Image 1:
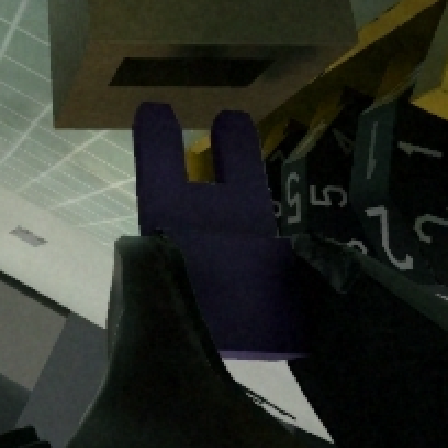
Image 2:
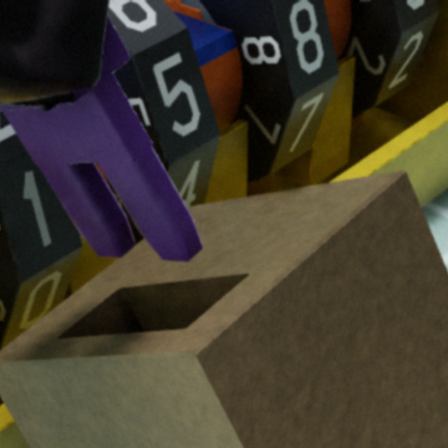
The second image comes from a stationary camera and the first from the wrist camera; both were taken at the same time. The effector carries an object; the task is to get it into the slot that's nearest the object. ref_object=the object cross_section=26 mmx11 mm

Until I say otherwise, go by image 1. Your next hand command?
Tilt the object's back end 6° away from the viewer, pivoting on its leading end. Roll it 8° anticlockwise, as seen from its back end. Shift the object 6.4 mm toward the viewer. Then slide it straight in.

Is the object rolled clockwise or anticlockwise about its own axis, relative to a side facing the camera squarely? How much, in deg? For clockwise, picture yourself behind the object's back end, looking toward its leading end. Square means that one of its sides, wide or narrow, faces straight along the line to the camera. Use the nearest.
Clockwise, 29°

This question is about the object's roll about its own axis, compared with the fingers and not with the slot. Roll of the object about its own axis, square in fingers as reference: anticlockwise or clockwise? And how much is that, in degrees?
Clockwise, 9°

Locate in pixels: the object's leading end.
(193, 108)

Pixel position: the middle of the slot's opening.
(188, 73)

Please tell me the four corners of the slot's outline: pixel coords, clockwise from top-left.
(123, 57), (278, 58), (247, 87), (107, 86)

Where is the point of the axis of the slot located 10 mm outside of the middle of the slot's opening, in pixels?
(194, 121)

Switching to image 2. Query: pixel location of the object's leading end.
(151, 254)

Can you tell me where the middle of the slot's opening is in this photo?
(150, 307)

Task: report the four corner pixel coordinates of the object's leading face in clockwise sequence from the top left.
(97, 260), (115, 244), (209, 248), (189, 265)

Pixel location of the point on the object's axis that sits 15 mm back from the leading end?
(97, 164)

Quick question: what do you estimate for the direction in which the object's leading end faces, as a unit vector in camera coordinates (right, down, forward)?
[0.44, 0.74, 0.51]

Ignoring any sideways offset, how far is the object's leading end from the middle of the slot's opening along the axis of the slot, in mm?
5.2 mm

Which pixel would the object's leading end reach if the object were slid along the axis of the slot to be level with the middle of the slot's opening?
(167, 286)

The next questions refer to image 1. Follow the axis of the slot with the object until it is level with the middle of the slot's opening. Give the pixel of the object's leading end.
(190, 84)

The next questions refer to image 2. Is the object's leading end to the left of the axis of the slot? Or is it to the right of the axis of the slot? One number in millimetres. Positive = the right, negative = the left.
3.5

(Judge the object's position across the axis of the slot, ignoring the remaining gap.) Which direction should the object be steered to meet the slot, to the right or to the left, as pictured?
It should be steered to the left.
